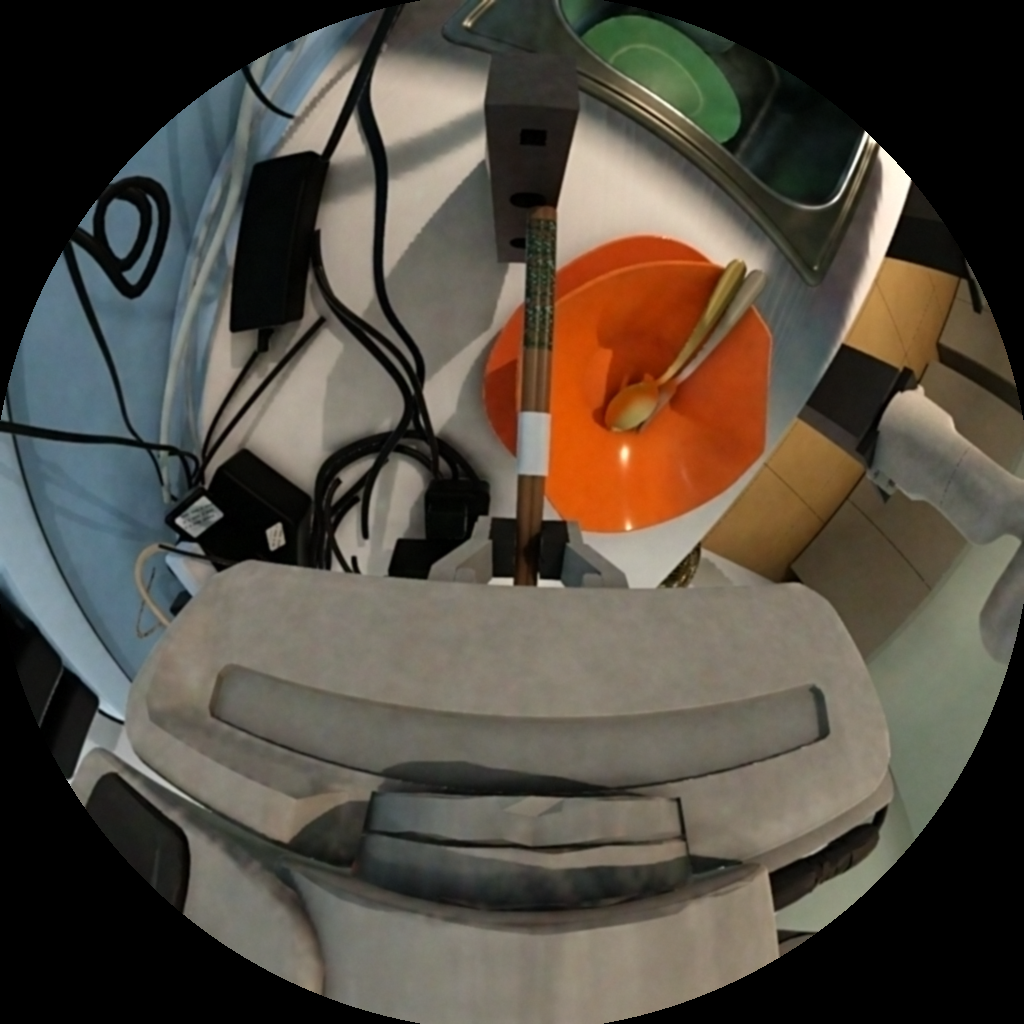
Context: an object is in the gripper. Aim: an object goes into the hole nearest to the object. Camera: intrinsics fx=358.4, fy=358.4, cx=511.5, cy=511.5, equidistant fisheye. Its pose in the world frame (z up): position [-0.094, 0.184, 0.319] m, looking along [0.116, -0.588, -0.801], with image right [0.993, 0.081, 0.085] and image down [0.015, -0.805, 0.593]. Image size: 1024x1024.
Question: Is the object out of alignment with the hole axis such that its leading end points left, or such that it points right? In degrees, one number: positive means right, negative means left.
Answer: 0
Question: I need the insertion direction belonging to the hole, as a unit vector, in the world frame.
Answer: [0.00, 0.92, -0.39]
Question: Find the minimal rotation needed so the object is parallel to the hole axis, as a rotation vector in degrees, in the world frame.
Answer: [7, 1, 1]
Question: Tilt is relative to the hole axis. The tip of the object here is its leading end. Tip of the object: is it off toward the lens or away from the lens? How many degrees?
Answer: Away from the lens, 7°
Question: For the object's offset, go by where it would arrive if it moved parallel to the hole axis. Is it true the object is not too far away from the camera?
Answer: No
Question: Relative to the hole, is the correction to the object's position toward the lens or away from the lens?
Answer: Toward the lens
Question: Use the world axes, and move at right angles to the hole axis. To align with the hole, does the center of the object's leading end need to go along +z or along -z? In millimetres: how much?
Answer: +z, 0.6 mm
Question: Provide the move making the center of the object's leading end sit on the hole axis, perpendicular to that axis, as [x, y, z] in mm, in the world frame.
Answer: [-6.8, 0.3, 0.6]
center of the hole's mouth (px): (528, 200)
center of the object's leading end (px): (542, 211)
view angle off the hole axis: 53°
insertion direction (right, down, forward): [0.04, -0.97, -0.23]
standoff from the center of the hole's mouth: 5.4 mm
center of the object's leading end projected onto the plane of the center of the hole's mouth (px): (542, 203)
